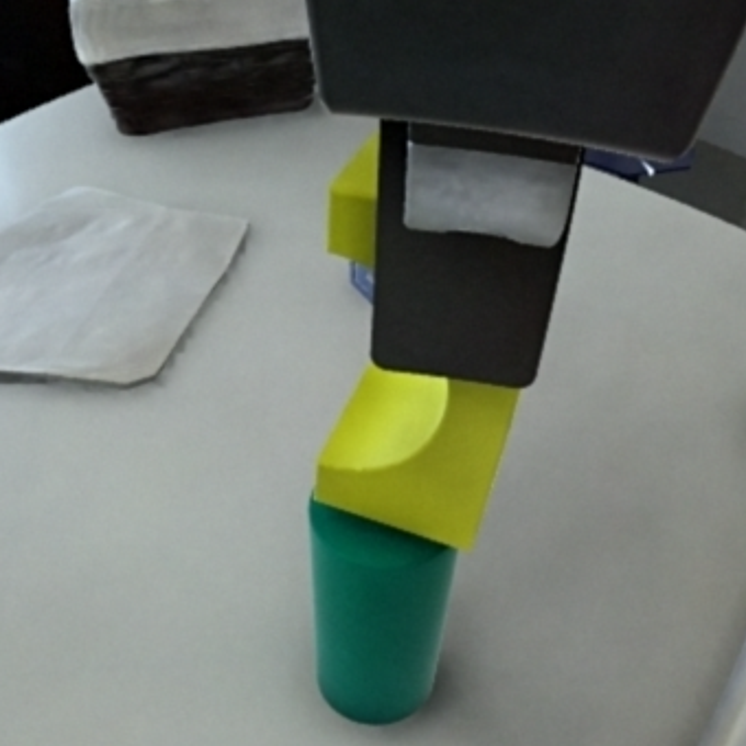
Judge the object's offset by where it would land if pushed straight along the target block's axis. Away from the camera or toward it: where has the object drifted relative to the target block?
Away from it
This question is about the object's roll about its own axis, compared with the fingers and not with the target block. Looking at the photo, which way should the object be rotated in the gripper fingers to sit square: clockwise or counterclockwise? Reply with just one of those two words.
counterclockwise
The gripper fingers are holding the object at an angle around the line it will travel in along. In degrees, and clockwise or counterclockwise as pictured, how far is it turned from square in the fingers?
12 degrees, clockwise
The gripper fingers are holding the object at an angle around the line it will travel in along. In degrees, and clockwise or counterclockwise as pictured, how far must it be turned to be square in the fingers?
12 degrees, counterclockwise
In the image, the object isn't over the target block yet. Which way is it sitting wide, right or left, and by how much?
Right, 5 mm
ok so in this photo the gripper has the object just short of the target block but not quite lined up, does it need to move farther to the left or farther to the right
farther to the left
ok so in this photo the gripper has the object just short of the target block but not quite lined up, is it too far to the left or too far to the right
too far to the right
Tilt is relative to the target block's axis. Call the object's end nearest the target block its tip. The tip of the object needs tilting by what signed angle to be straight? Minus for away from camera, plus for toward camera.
+2°
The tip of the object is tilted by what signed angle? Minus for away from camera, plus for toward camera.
-2°
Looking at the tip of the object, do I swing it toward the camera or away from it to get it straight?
Toward
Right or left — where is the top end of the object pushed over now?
It is pushed over to the right.
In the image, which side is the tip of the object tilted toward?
Left
